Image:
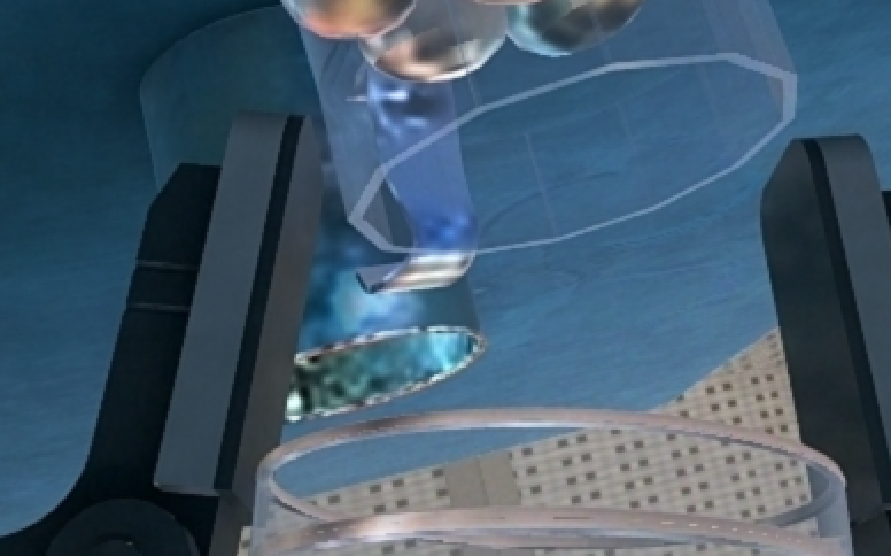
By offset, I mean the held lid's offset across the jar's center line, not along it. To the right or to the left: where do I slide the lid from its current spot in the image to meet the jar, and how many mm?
To the right, 11.5 mm
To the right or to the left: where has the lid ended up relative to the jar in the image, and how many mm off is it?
To the left, 11.5 mm
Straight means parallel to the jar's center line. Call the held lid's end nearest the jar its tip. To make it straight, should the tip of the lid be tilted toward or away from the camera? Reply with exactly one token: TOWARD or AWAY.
TOWARD
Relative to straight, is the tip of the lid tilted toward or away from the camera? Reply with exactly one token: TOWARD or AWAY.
AWAY
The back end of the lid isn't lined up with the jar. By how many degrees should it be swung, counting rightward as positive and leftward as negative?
+16°
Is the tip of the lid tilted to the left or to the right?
The tip is tilted to the right.
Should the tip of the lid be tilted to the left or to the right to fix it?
The tip should be tilted to the left.
